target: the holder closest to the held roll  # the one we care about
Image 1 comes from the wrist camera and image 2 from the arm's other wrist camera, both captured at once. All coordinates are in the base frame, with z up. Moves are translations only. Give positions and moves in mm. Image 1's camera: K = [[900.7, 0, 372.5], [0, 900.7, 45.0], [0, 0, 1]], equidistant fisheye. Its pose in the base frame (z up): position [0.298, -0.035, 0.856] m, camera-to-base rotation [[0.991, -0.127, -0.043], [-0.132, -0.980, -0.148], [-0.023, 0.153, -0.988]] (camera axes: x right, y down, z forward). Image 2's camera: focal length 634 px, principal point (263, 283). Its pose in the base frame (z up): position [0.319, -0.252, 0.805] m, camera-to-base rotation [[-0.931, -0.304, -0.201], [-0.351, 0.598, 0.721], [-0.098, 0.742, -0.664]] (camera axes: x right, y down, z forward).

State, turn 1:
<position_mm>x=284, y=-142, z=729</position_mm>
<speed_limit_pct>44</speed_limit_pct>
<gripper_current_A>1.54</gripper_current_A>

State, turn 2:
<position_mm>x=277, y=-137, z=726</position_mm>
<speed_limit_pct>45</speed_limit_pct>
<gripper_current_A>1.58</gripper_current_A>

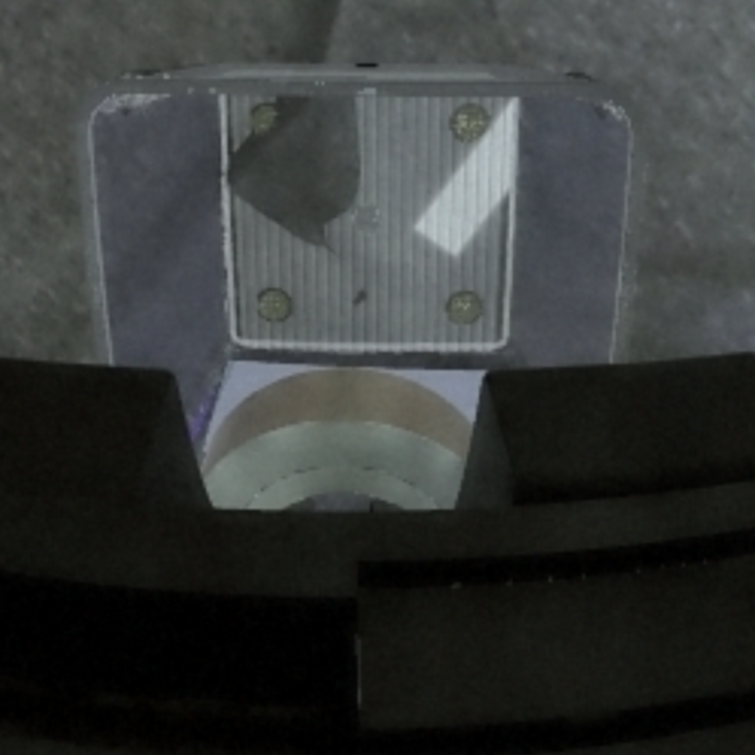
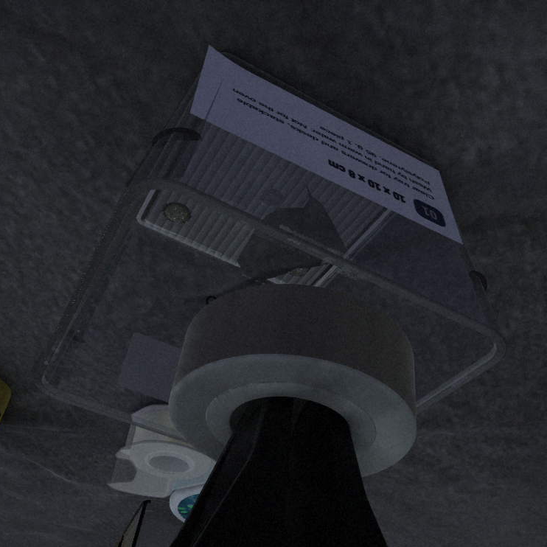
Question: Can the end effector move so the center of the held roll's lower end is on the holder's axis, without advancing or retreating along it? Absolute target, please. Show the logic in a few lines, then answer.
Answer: Now at x=277, y=-137, z=726
Move by x=5, y=24, z=0
x: 277 + 5 = 282
y: -137 + 24 = -113
z: 726 + 0 = 726
So: x=282, y=-113, z=726
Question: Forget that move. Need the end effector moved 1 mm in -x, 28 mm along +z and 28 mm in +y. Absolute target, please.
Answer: x=276, y=-109, z=754
